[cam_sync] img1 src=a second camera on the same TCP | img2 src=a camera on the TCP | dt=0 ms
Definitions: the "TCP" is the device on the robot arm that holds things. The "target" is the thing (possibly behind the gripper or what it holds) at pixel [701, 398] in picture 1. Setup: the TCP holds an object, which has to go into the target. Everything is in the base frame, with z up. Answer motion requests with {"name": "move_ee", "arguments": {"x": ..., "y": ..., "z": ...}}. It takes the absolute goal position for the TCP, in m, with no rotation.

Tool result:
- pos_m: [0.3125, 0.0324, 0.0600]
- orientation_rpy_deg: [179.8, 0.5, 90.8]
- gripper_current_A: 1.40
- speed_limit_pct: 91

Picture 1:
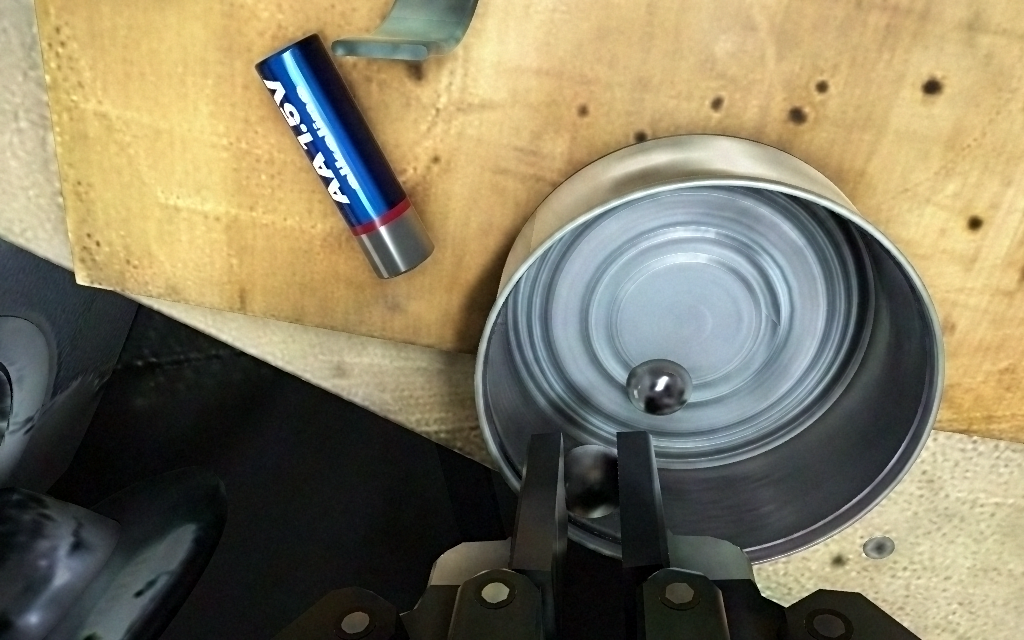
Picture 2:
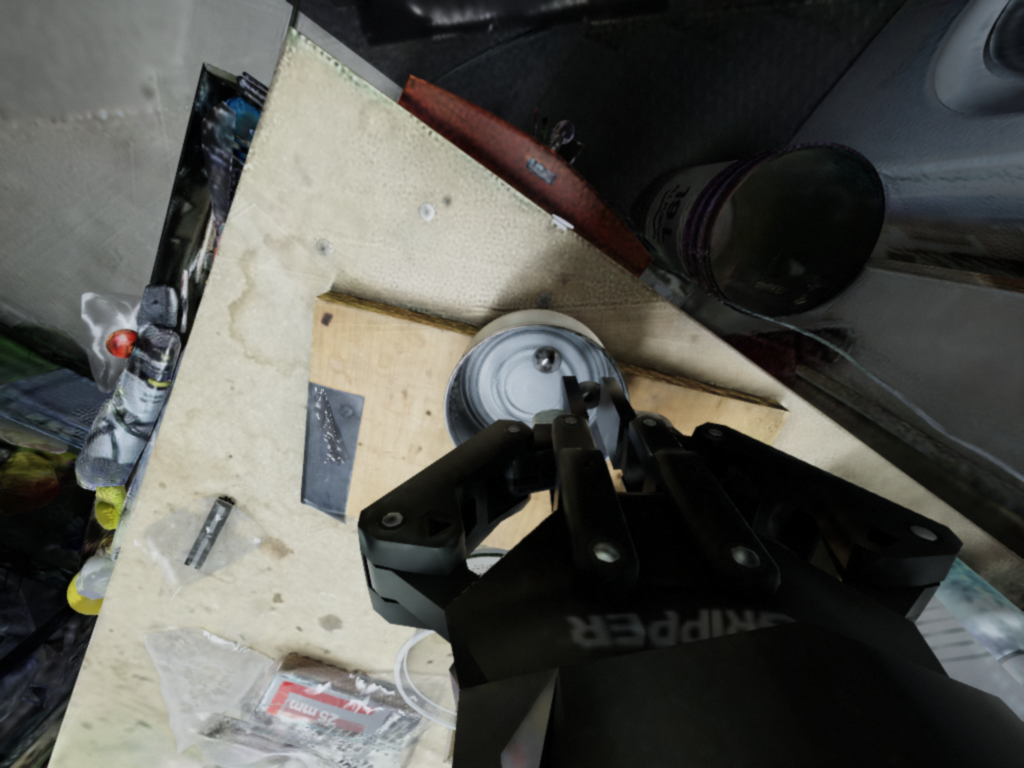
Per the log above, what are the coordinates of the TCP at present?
[0.3125, 0.0324, 0.0600]
